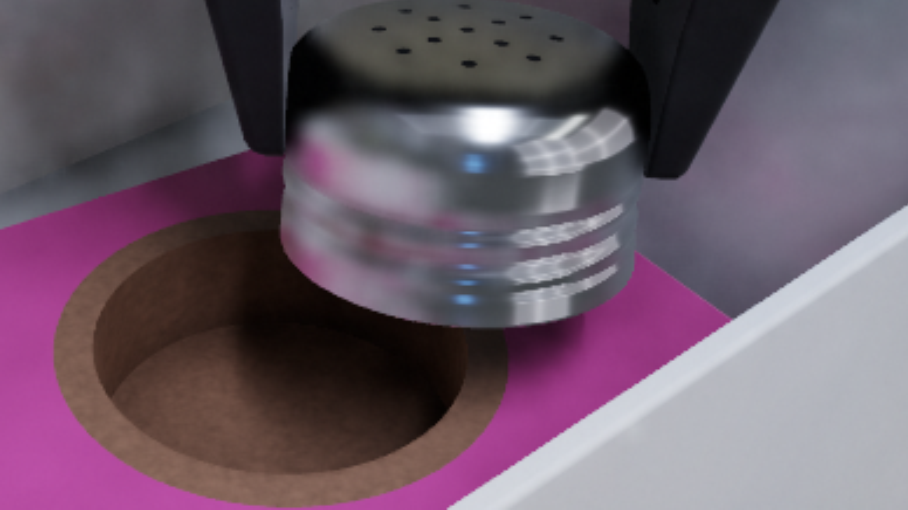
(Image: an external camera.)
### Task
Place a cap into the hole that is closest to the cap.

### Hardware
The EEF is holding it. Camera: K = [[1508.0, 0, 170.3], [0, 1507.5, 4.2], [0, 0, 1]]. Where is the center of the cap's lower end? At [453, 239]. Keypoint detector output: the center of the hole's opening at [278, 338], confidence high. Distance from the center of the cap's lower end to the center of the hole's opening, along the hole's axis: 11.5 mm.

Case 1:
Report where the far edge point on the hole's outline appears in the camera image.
[291, 230]
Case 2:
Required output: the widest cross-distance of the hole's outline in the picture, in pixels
375
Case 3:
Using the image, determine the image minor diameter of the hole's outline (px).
243
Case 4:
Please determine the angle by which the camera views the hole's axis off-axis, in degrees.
51
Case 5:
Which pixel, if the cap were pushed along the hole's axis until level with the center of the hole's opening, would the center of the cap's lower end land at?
[446, 334]
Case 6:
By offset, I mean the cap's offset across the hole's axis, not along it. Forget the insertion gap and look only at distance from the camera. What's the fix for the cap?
Move it toward the camera.
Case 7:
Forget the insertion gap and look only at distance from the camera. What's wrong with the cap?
Too far from the camera.
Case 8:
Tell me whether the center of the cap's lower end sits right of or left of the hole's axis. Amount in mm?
16.5 mm right
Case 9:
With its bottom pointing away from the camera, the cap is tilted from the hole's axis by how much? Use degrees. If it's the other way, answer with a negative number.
-9
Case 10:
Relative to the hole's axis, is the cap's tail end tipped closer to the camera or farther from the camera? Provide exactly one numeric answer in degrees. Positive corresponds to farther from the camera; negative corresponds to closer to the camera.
9
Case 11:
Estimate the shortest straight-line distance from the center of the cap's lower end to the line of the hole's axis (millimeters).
16.7
